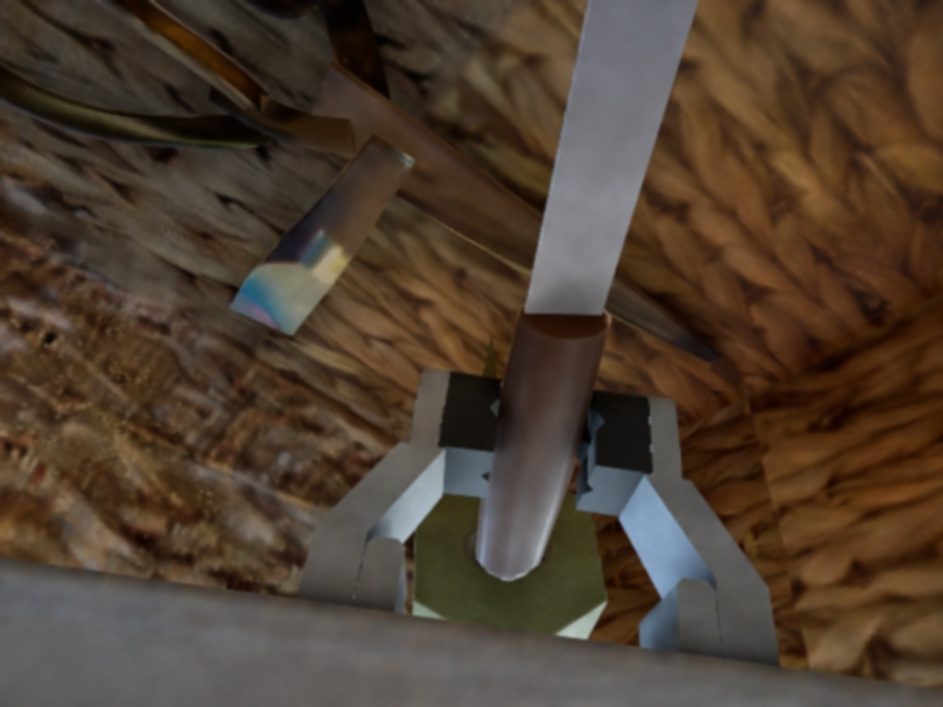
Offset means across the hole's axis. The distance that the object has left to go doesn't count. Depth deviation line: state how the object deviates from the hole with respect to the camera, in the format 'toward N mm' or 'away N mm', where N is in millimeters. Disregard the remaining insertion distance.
toward 12.7 mm
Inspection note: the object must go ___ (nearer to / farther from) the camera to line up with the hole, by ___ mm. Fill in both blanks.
Farther from, 12.7 mm
